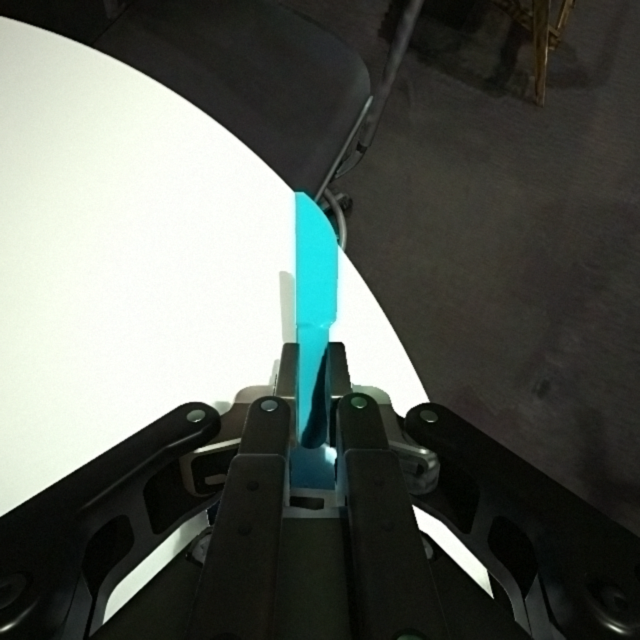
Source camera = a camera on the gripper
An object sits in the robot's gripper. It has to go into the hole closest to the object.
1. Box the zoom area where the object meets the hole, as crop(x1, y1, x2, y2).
crop(210, 320, 470, 580)
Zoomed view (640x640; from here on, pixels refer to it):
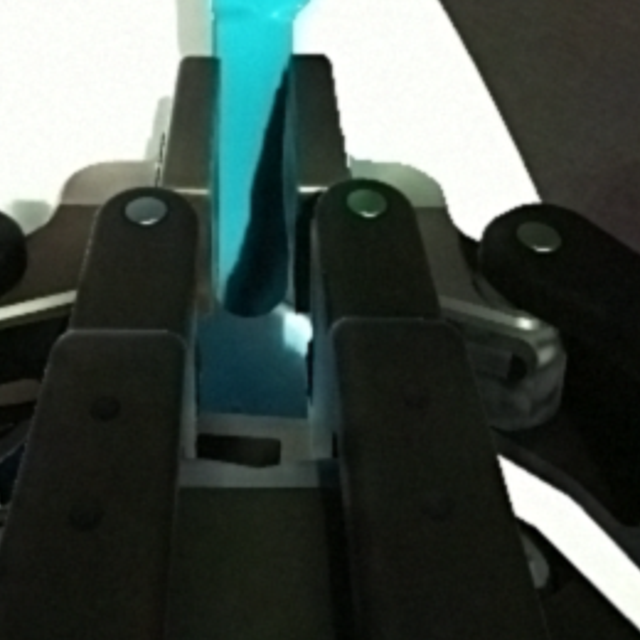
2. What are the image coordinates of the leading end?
(250, 313)
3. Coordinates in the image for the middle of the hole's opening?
(228, 455)
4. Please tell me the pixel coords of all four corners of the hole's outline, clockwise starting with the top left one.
(181, 432), (282, 438), (278, 480), (172, 472)
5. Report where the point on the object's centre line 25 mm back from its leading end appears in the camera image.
(251, 184)
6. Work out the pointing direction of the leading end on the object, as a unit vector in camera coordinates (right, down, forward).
[-0.01, 0.97, 0.26]
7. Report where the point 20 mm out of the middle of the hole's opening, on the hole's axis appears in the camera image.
(227, 365)
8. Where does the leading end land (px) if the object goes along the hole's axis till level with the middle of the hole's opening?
(250, 434)
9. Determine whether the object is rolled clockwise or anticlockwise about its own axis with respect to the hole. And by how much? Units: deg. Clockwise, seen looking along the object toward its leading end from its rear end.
Anticlockwise, 11.5°
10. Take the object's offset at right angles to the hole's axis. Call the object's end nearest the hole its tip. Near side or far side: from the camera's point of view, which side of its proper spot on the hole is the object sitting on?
Far side
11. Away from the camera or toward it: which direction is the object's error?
Away from the camera.
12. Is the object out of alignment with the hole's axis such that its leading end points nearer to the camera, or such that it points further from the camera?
Nearer
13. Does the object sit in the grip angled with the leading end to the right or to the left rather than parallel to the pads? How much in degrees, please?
Right, 0.9°
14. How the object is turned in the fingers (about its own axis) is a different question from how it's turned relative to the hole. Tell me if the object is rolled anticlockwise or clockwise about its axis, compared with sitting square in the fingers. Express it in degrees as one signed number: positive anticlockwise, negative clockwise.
6.3
